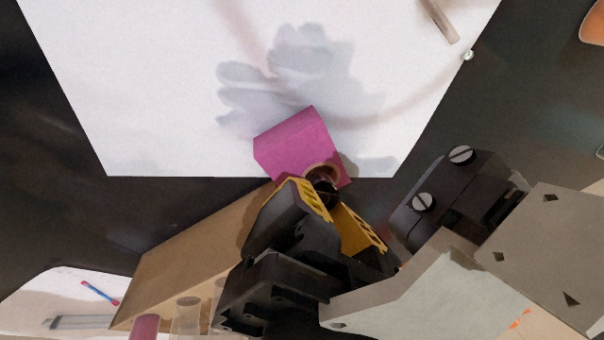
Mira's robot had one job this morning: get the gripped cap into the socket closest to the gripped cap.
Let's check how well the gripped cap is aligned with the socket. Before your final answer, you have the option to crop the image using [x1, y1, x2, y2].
[290, 110, 390, 210]
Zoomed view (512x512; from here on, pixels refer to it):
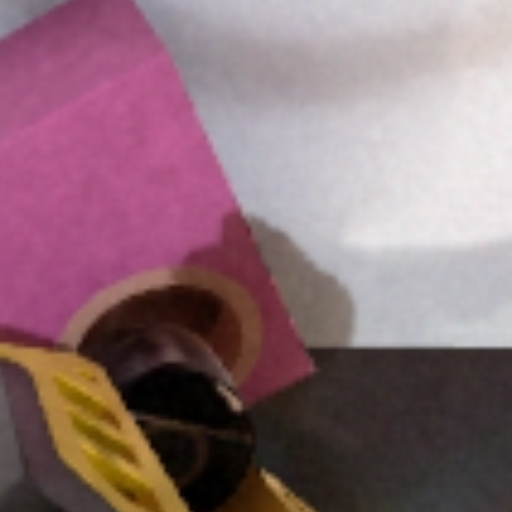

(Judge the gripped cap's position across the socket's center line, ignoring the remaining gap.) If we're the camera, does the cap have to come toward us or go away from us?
toward us

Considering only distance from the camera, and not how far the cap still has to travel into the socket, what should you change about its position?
Move it closer to the camera

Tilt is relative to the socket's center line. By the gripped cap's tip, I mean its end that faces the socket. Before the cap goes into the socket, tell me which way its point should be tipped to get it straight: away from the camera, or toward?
Toward

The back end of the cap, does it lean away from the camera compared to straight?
No
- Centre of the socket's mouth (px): (158, 356)
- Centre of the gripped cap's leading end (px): (142, 399)
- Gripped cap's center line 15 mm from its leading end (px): (160, 440)
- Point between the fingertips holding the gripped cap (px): (155, 429)
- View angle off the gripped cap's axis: 30.3°
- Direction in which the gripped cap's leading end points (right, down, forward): [-0.13, -0.38, 0.91]
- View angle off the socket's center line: 44.2°
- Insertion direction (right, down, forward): [-0.20, -0.61, 0.77]
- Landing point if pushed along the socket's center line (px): (136, 382)
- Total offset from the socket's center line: 6.9 mm
